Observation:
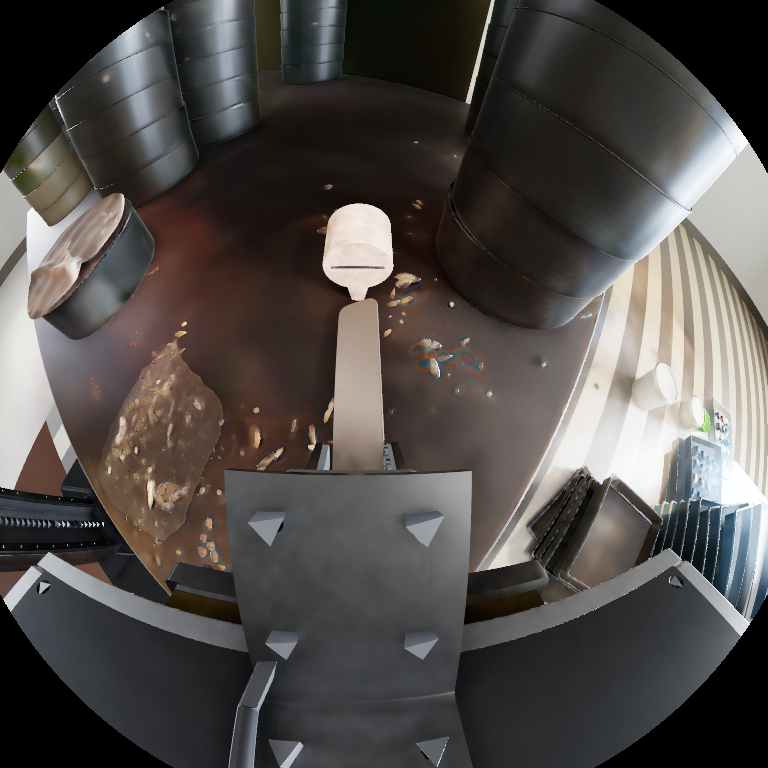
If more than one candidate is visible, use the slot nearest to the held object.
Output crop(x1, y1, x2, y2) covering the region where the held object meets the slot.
crop(250, 230, 500, 480)
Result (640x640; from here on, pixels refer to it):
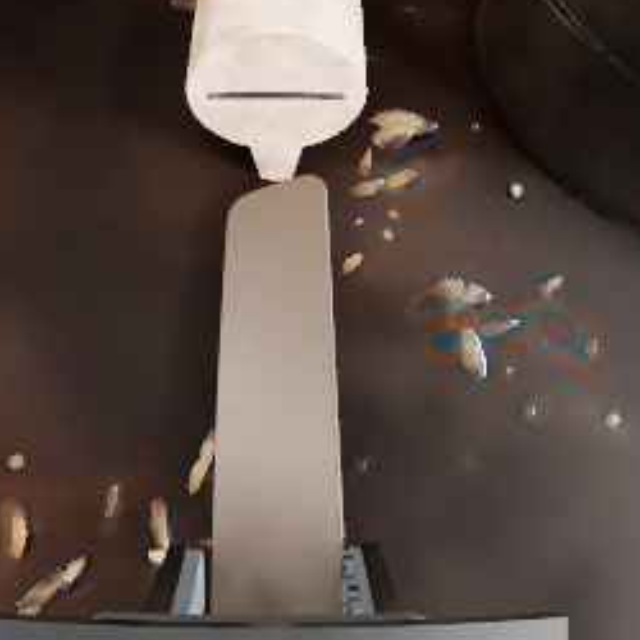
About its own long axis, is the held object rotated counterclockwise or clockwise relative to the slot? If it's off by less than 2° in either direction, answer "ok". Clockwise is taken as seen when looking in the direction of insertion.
Counterclockwise
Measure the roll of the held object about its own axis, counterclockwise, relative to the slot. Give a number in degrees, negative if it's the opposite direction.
26
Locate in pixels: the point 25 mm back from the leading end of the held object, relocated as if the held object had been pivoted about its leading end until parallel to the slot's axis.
[274, 267]
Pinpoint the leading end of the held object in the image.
[275, 184]
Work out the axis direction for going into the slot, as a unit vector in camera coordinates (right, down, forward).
[-0.03, -0.94, 0.34]
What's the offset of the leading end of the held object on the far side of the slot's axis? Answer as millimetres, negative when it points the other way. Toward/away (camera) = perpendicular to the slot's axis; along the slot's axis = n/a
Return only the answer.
18
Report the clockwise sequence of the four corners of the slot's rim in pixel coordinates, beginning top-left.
[218, 93], [333, 93], [333, 99], [218, 98]
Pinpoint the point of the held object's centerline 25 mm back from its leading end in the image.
[274, 260]
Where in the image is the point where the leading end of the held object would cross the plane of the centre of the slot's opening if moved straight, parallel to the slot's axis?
[276, 138]
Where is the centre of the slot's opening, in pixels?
[276, 95]
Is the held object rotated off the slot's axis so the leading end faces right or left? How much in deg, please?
0°
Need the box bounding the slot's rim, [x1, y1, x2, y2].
[218, 93, 333, 99]
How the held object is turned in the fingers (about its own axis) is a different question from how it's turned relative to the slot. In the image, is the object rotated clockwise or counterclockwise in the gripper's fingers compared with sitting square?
counterclockwise
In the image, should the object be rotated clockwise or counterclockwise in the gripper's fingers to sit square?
clockwise
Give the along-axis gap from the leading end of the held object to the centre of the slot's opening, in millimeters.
16
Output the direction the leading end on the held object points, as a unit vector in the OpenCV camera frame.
[-0.04, -0.89, 0.45]
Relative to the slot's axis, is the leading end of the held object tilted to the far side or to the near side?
Far side
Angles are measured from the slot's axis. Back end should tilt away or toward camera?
away
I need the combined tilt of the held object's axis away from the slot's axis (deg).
7
